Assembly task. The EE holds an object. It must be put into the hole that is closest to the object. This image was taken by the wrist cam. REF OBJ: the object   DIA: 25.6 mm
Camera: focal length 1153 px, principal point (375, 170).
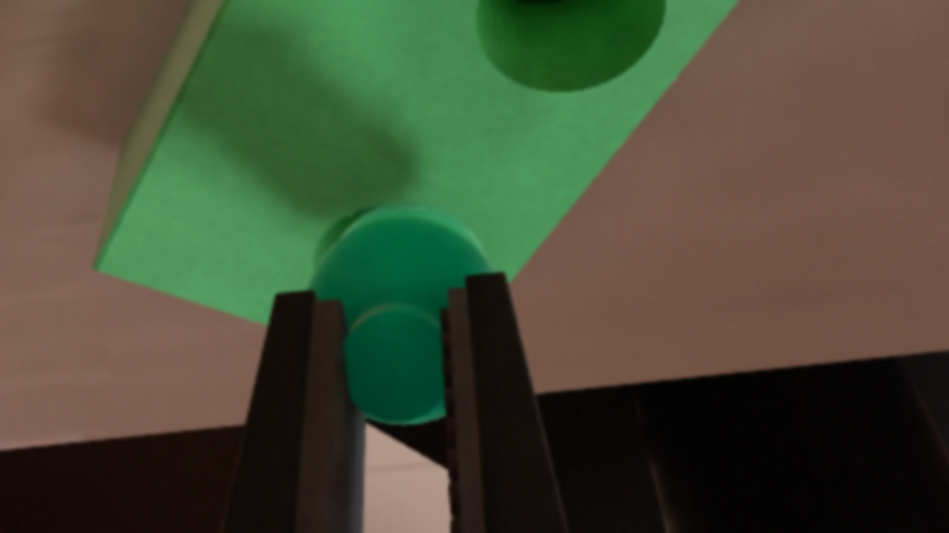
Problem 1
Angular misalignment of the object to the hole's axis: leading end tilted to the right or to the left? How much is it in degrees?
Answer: 3.2° right
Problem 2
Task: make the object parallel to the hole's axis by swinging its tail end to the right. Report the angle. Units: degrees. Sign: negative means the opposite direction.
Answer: 3.2
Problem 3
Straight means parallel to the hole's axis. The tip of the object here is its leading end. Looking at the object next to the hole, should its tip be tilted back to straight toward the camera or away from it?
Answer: Its tip should be tilted back toward the camera.
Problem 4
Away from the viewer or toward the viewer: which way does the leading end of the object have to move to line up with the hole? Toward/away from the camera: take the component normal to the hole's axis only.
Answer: away
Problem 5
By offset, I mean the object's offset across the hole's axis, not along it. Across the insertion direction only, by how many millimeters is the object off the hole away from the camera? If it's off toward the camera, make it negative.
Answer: -15.1 mm
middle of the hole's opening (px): (392, 264)
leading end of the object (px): (409, 281)
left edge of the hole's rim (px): (313, 268)
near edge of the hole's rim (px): (389, 204)
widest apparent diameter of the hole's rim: 159 px
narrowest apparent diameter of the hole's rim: 114 px
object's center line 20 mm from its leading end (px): (403, 317)
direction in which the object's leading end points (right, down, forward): [0.06, -0.14, 0.99]
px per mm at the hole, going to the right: 6.0
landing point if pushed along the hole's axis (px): (403, 194)
